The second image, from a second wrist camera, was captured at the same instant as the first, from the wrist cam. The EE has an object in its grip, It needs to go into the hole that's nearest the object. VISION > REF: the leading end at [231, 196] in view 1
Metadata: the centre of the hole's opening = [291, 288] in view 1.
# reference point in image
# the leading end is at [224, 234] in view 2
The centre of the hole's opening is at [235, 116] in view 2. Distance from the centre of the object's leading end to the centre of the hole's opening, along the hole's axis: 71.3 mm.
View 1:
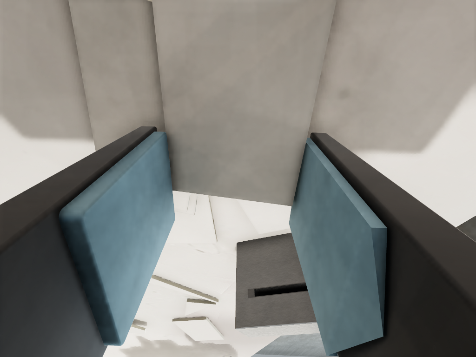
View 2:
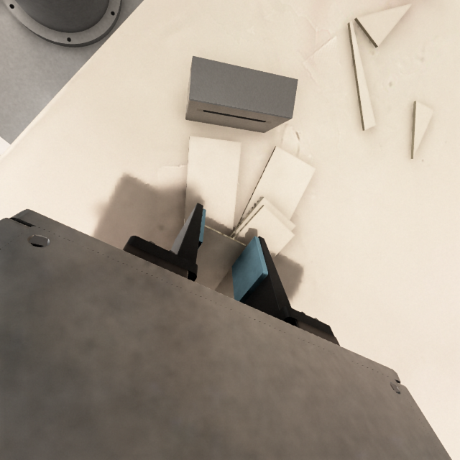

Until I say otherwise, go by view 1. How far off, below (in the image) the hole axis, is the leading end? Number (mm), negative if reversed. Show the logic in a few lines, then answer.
Leading end at [231, 196], hole at [291, 288]
Gap along the axis ≈ 71.3 mm
Pushed straight in, it lands at [285, 281]
Its miss has a component of 7.4 px toward the top of the picture
Scale that way ≈ 2.11 px/mm
Offset = 7.4 / 2.11 = 3.5 mm
Answer: -3.5

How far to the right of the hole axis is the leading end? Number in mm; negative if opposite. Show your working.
Leading end at [231, 196], hole at [291, 288]
Gap along the axis ≈ 71.3 mm
Pushed straight in, it lands at [285, 281]
Its miss has a component of 4.3 px left
Scale that way ≈ 2.03 px/mm
Offset = 4.3 / 2.03 = 2.1 mm
Answer: -2.1

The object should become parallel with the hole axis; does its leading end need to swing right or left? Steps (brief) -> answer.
Leading end at [231, 196]
30 mm back along its center line: [236, 91]
If it were straight, that would be at [177, 112]
The difference has a component of 51.4 px right
At about 4.27 px/mm, that's 51.4 / 4.27 = 12.0 mm
Its back end leans asin(12.0 / 30) = 24° that way, so its leading end points left
Answer: right

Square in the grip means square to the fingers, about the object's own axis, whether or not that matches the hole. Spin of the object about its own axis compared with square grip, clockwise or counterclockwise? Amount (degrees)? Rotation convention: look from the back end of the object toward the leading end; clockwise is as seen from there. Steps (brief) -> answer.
Across its leading end, its midline runs from [173, 188] to [292, 204]
Square in the fingers, that would run from [170, 192] to [291, 199]
So it's rolled about 7° clockwise
Answer: 7 degrees clockwise

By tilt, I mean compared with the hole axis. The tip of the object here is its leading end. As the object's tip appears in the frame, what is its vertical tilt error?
Tip tilted down

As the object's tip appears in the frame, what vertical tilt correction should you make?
Tip tilted up

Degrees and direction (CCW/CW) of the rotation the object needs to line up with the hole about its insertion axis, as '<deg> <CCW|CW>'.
5 CCW

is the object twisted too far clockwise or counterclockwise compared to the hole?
clockwise
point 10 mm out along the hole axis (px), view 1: [286, 281]
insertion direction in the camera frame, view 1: [0.36, 0.65, 0.67]
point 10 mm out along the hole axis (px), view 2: [233, 134]
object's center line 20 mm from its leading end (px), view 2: [208, 258]
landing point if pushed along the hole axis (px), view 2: [237, 118]

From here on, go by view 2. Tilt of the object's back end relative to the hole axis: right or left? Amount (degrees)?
26 degrees left

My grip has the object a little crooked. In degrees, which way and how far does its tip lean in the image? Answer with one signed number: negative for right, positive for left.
-26°
